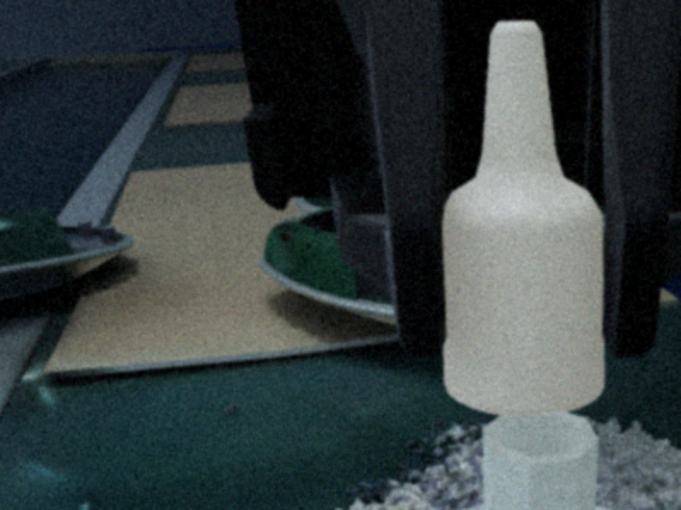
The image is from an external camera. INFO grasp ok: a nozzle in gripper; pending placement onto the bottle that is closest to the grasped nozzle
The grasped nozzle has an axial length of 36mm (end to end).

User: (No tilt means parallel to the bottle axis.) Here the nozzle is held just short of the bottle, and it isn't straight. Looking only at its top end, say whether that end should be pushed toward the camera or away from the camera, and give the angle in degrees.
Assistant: Toward the camera, 1.8°

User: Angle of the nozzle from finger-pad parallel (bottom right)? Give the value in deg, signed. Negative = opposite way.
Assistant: 0.1

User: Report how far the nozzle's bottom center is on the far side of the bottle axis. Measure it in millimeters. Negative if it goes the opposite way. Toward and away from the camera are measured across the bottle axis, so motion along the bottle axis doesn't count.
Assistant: -1.8

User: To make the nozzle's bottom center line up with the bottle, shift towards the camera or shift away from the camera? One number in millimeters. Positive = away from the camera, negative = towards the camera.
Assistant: 1.8

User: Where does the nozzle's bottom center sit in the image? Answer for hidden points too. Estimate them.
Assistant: x=523, y=380

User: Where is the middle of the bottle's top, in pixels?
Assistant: x=539, y=433

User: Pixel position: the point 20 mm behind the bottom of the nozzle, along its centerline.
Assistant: x=525, y=196

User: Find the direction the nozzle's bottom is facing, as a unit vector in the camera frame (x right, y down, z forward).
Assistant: [0.02, 0.93, 0.36]

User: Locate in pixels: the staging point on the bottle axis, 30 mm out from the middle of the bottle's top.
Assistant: x=538, y=168

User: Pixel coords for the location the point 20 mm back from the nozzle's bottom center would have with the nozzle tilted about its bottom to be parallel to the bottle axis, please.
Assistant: x=522, y=197

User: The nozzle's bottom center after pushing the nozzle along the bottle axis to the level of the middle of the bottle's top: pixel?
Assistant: x=524, y=441
